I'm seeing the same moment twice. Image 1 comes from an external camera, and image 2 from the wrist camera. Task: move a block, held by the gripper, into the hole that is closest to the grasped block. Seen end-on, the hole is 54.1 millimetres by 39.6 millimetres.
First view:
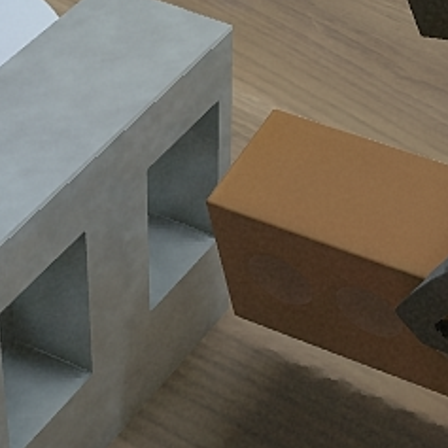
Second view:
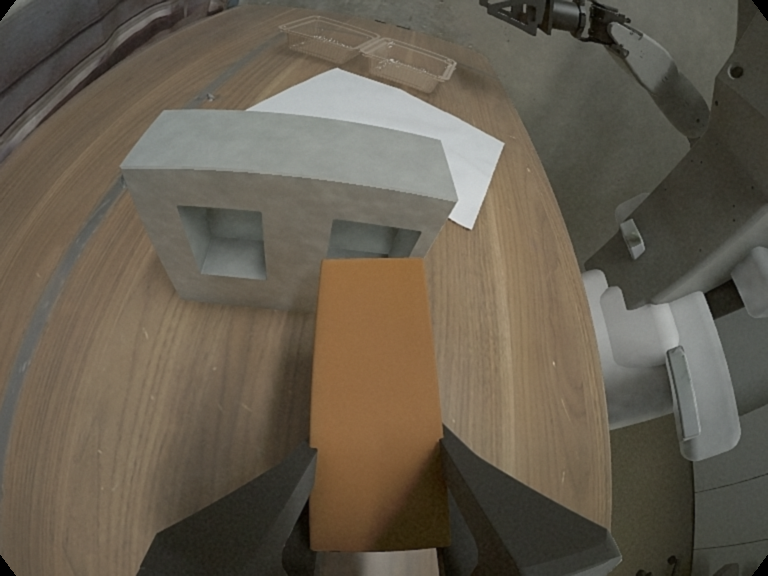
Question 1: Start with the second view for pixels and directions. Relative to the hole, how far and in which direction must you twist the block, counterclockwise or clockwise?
Twist it 14° clockwise.

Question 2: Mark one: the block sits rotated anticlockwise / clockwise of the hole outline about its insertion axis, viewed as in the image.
anticlockwise

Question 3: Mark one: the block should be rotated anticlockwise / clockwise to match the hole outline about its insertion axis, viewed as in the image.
clockwise

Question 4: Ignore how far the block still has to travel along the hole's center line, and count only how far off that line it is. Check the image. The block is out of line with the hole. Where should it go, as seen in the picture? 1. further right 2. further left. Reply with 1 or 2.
2

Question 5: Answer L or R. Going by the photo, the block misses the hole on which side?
R

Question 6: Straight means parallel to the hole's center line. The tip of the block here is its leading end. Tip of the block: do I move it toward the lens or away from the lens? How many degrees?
Toward the lens, 3°

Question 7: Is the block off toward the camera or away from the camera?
toward the camera

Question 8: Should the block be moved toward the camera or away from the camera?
away from the camera
